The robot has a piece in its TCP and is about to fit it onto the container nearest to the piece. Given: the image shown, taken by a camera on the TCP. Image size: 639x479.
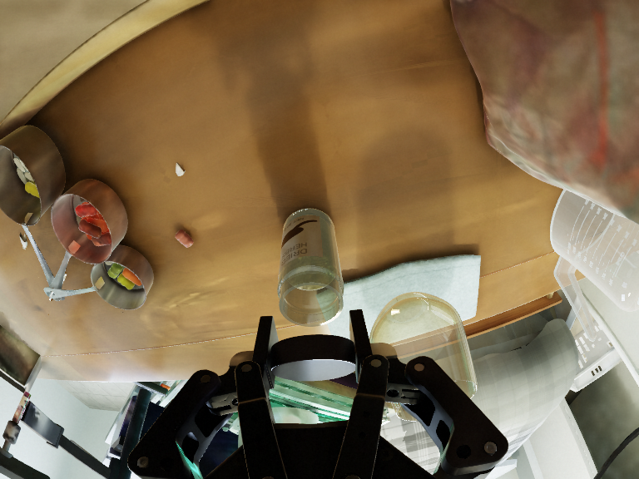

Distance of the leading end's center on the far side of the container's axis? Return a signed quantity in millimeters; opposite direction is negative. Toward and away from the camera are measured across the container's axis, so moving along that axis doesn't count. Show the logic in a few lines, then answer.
Leading end at (313, 349), container at (311, 306)
Gap along the axis ≈ 32.1 mm
Pushed straight on, it lands at (311, 306)
Its miss has a component of 0.1 px closer to the camera
Scale that way ≈ 1.16 px/mm
Offset = 0.1 / 1.16 = 0.1 mm
Answer: -0.1
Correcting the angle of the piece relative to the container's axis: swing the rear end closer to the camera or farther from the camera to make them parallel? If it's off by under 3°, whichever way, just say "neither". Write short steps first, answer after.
Leading end at (313, 349)
10 mm back along its center line: (314, 367)
If it were straight, that would be at (313, 365)
The difference has a component of 2.9 px farther from the camera
At about 1.03 px/mm, that's 2.9 / 1.03 = 2.8 mm
Its rear end leans asin(2.8 / 10) = 16° that way, so its leading end points closer to the camera
Answer: closer
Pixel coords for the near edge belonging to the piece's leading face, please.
(312, 334)
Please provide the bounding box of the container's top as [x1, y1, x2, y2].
[279, 282, 343, 326]
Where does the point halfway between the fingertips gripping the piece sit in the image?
(312, 324)
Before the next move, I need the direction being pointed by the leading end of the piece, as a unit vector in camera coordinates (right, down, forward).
[-0.06, -0.77, 0.64]
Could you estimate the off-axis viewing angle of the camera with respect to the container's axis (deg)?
46°
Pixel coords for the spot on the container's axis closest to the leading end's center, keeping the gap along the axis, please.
(312, 349)
